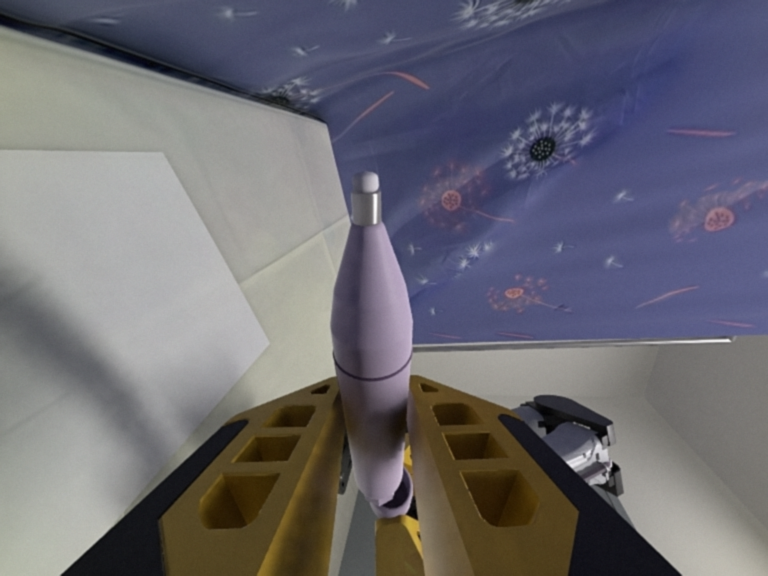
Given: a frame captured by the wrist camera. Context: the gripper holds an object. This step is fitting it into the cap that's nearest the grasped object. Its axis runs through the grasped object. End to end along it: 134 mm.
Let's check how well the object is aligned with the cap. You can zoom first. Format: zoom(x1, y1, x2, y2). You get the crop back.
zoom(300, 370, 450, 520)
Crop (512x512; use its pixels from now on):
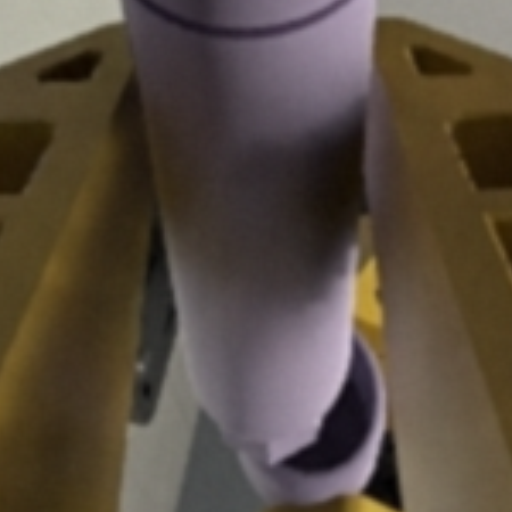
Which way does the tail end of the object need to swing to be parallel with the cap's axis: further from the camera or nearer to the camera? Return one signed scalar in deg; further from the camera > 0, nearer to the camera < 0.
+1
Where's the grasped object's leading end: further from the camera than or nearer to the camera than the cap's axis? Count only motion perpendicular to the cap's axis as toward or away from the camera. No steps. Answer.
Nearer
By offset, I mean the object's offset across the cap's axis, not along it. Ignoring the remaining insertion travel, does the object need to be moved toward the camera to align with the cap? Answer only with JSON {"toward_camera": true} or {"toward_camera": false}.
{"toward_camera": false}
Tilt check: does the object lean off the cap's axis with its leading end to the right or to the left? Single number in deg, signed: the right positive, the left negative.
+3
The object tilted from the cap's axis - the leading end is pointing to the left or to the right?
Right
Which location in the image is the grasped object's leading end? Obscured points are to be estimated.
(269, 386)
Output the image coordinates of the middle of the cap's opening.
(311, 390)
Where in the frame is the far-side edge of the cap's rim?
(317, 317)
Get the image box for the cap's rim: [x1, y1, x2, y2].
[246, 317, 375, 473]
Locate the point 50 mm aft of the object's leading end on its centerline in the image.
(260, 189)
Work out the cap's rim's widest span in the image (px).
157 px
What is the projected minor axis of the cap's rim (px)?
128 px
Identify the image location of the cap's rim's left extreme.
(247, 378)
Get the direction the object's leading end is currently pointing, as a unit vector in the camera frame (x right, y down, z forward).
[0.01, 0.85, 0.53]
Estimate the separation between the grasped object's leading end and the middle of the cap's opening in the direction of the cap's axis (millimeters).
3 mm
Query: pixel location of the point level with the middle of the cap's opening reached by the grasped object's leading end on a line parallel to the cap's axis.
(269, 397)
